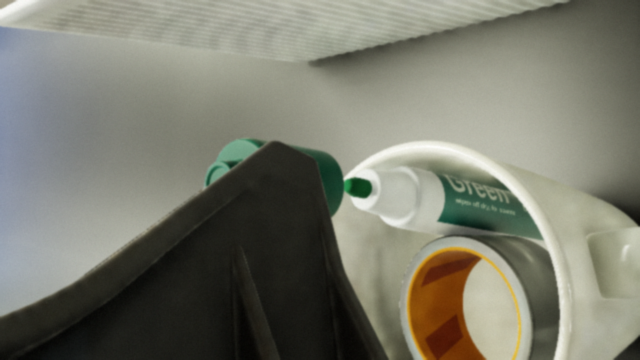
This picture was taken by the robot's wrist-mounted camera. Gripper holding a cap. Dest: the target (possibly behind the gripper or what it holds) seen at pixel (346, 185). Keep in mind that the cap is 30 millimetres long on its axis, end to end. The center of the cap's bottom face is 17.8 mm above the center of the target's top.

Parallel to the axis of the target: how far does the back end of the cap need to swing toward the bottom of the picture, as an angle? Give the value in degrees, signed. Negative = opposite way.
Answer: -1

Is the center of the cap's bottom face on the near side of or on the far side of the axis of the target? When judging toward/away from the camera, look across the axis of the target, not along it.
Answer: near side

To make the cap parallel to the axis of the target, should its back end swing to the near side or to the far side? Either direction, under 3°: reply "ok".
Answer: ok
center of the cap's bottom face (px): (317, 187)
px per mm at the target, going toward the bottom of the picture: 3.9
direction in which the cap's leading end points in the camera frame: [0.66, 0.04, 0.75]
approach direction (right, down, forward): [0.68, 0.05, 0.73]
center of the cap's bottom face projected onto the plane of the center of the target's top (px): (365, 190)
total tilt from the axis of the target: 1°
